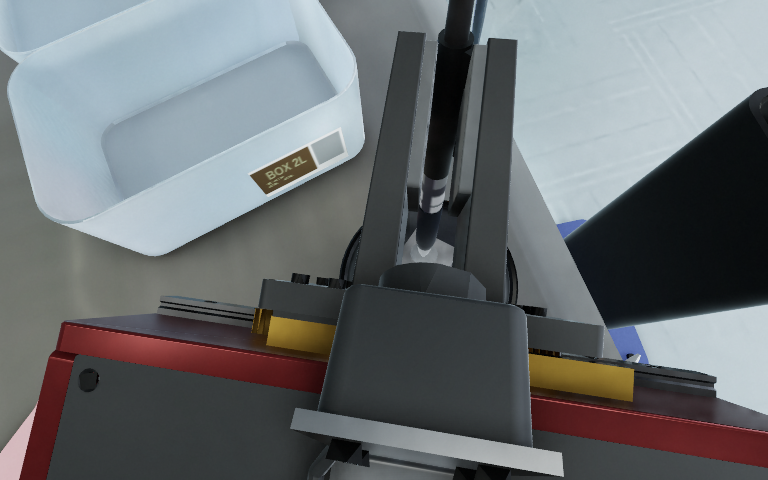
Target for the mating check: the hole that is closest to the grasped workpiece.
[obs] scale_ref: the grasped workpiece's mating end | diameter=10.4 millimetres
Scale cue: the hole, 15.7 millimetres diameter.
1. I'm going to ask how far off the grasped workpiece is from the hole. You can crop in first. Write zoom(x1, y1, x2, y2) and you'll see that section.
zoom(380, 200, 480, 300)
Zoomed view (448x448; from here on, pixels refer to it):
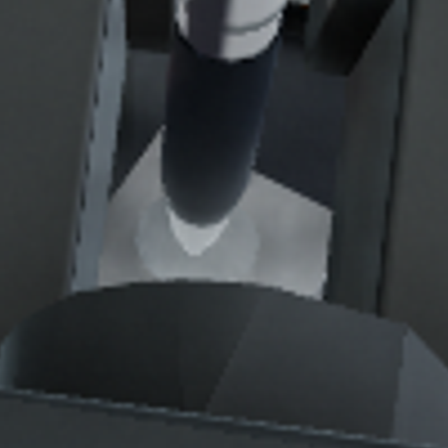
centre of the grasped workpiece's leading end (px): (193, 245)
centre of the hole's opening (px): (197, 239)
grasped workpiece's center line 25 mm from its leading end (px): (208, 150)
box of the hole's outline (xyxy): [136, 189, 258, 291]
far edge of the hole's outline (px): (204, 189)
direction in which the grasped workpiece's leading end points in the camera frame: [0.03, 0.46, 0.89]
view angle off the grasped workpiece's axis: 26°
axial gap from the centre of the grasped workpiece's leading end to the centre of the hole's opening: 7.7 mm
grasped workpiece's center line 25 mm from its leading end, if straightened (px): (211, 126)
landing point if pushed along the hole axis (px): (189, 278)

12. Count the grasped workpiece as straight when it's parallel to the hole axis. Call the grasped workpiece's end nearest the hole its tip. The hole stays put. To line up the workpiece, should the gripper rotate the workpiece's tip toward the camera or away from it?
Rotate the tip 7° toward the camera.

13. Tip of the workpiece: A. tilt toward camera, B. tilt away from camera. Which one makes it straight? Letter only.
A

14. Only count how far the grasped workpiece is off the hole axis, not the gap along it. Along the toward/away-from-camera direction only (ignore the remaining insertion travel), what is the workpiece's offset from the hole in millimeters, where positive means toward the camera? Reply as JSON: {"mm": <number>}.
{"mm": 6.0}

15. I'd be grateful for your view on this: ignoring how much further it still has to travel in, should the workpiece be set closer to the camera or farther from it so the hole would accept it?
farther
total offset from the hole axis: 6.0 mm
